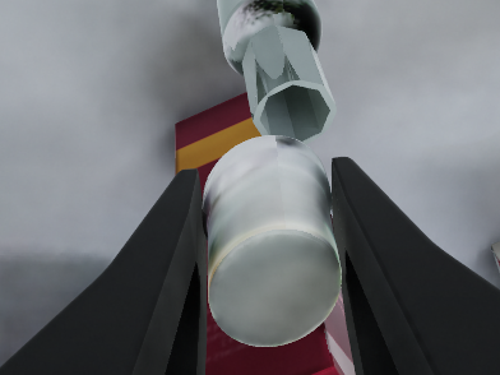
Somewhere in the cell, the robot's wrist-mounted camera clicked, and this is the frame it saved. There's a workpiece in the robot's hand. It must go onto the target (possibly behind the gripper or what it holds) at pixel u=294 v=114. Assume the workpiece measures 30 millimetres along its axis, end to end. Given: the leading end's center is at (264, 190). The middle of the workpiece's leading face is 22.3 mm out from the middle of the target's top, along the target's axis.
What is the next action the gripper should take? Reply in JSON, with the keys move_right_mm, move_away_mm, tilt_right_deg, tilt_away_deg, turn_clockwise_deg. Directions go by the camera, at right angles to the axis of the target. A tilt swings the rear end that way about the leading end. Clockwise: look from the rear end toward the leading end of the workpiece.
{"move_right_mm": 8.6, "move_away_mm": 1.8, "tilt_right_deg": 1, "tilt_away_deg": 15, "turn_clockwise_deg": 0}
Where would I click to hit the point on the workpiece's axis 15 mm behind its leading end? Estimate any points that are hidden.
(269, 234)
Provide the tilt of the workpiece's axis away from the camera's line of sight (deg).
26
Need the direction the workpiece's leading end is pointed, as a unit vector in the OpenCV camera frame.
[-0.03, -0.19, 0.98]
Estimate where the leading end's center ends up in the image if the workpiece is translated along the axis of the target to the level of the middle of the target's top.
(251, 117)
